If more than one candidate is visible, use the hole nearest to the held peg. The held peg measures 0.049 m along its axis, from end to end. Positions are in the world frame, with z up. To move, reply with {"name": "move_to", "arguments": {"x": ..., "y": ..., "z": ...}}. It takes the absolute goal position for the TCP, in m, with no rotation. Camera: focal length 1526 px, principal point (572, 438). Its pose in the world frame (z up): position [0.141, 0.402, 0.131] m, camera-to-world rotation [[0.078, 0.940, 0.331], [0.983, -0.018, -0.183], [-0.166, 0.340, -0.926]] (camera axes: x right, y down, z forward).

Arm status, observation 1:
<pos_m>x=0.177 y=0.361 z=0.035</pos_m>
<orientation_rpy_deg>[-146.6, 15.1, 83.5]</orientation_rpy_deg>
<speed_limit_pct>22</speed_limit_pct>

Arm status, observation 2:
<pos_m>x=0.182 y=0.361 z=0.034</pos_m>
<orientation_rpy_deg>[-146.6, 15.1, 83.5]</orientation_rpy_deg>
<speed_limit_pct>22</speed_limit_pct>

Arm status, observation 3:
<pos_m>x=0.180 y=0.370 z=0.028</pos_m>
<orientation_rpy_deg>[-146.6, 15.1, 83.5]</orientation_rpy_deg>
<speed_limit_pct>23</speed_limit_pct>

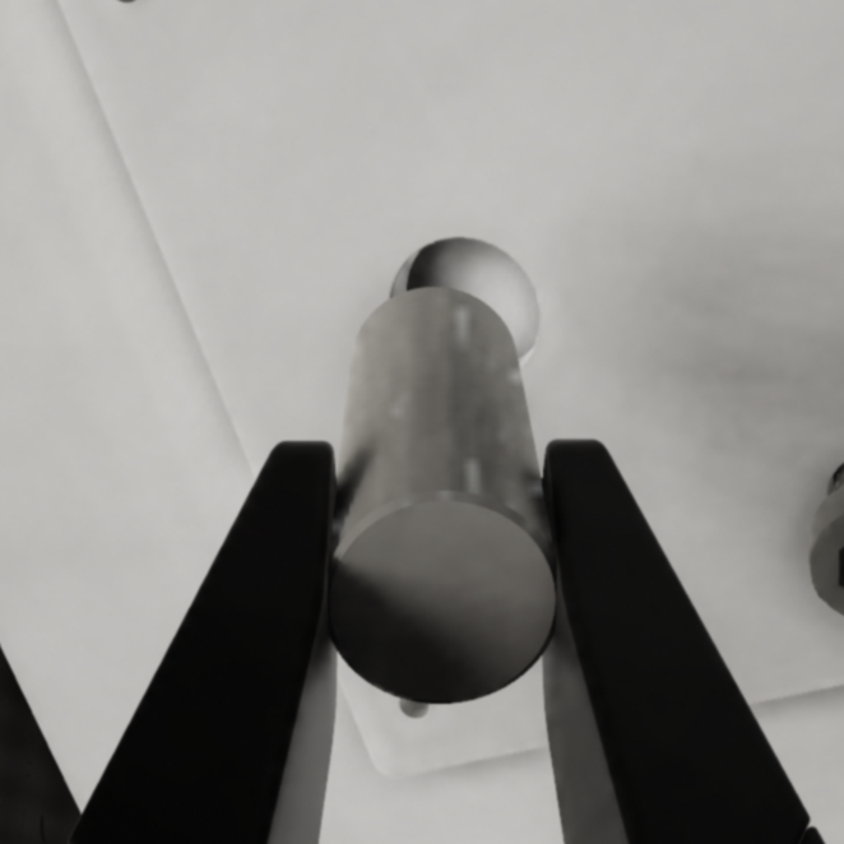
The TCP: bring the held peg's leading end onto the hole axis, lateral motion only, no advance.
{"name": "move_to", "arguments": {"x": 0.181, "y": 0.367, "z": 0.028}}
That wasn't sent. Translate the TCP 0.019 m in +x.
{"name": "move_to", "arguments": {"x": 0.199, "y": 0.370, "z": 0.028}}
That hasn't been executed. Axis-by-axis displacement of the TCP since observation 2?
x=-0.002 y=0.009 z=-0.006
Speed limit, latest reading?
23%
